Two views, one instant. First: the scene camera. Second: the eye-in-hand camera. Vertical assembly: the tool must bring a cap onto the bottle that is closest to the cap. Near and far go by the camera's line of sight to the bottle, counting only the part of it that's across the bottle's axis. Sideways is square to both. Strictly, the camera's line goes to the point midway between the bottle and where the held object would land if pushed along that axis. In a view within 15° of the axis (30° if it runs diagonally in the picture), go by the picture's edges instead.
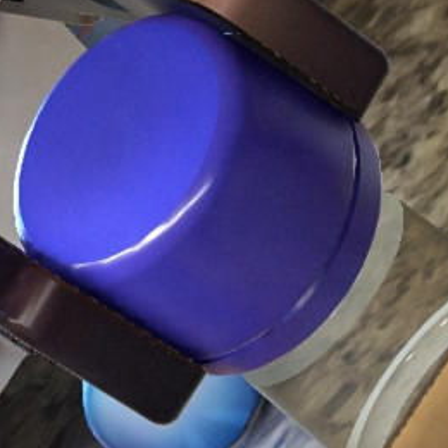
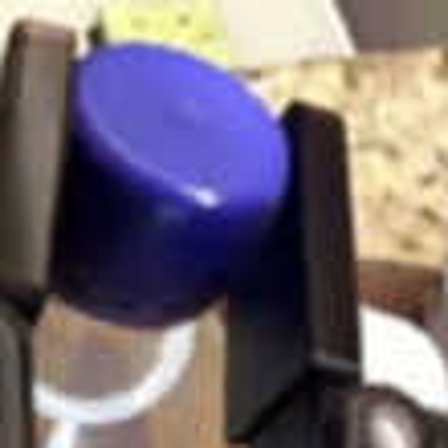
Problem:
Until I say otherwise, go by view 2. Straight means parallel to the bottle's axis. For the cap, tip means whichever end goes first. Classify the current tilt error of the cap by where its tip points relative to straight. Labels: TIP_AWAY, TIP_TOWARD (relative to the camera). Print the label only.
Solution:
TIP_TOWARD
